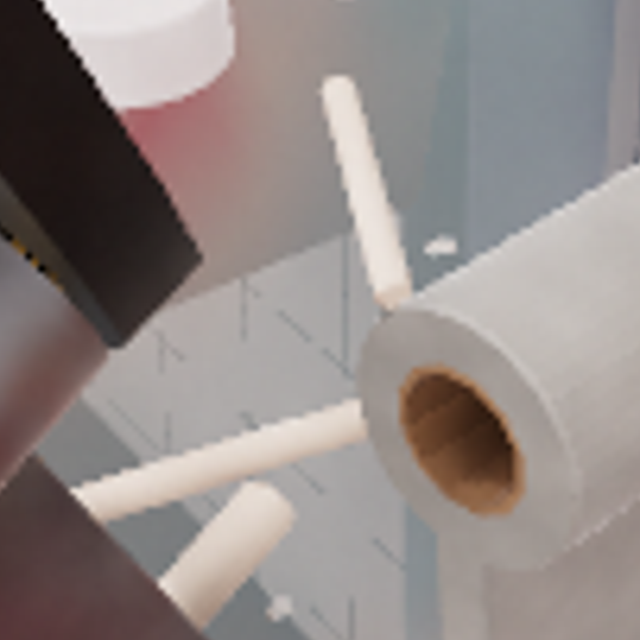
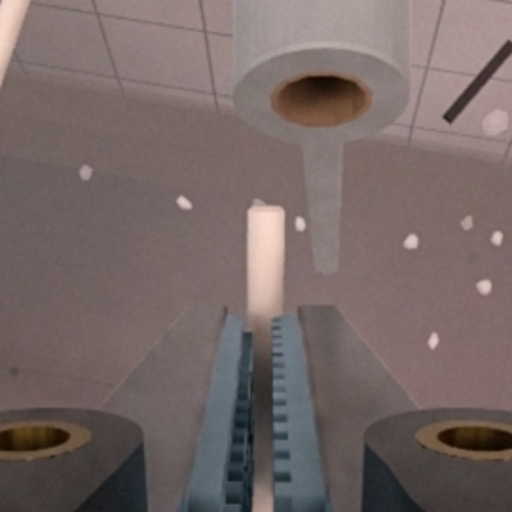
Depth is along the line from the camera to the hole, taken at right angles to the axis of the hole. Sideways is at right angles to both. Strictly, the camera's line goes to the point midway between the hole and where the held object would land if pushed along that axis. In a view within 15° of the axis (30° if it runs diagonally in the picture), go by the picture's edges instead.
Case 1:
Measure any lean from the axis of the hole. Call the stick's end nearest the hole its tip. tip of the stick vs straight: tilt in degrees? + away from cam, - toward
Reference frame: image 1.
-21°
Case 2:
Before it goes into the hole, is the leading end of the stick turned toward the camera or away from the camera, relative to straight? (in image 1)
toward
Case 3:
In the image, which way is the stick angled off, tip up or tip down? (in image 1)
Tip up
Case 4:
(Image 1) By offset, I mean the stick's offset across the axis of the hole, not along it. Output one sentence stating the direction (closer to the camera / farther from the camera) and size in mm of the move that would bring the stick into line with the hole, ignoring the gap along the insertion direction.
Move it 5.4 mm closer to the camera.
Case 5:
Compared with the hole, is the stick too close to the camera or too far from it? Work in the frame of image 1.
Too far
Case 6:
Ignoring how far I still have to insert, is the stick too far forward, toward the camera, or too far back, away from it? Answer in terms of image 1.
It's too far back.
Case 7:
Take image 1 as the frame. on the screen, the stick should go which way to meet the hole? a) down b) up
a
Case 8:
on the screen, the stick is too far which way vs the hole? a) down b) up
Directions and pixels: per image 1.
b
